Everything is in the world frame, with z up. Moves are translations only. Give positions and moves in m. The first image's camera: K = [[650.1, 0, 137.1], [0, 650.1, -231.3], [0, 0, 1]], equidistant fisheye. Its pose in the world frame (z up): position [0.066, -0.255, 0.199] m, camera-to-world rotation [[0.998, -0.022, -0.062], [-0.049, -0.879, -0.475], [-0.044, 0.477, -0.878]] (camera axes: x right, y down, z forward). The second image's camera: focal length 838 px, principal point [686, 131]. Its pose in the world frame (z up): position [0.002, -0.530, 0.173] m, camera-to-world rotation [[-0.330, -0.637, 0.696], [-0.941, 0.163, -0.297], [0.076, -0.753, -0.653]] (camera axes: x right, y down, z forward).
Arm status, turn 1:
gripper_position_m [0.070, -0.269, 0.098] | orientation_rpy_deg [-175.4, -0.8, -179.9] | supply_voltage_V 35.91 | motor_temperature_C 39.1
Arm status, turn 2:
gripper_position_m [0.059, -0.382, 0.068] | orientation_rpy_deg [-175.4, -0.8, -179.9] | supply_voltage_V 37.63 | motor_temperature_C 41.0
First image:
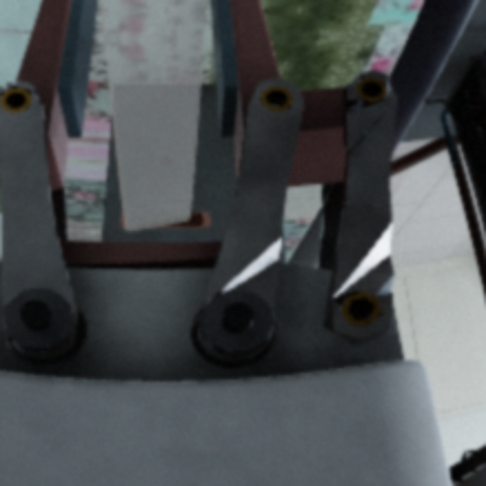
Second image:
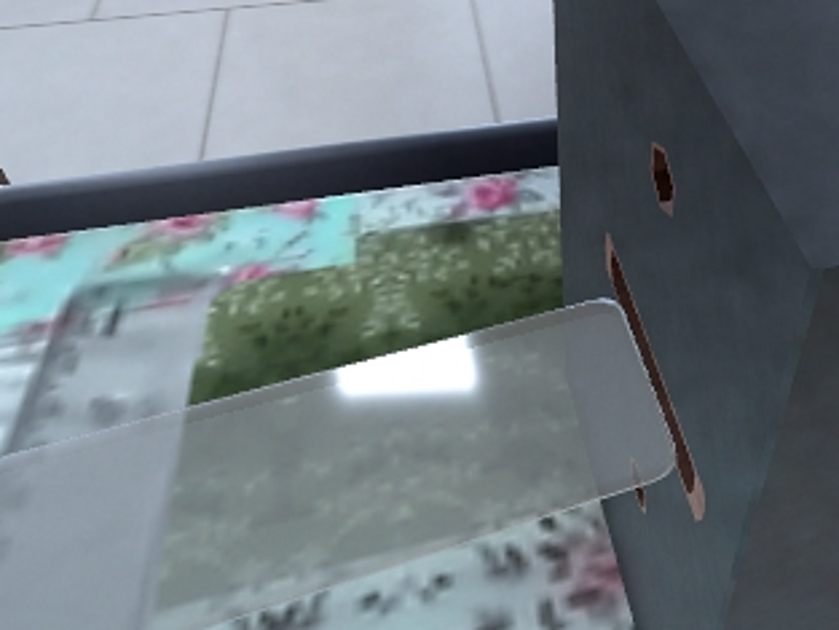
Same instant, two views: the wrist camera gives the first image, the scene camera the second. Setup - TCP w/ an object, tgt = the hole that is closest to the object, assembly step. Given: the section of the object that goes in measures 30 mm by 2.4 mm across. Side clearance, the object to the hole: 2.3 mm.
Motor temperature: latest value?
41.0 C

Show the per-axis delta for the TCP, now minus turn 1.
[-0.011, -0.113, -0.030]

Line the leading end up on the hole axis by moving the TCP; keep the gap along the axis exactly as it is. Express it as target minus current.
[0.003, 0.000, -0.003]

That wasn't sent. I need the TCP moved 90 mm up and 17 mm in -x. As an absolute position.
[0.042, -0.382, 0.158]
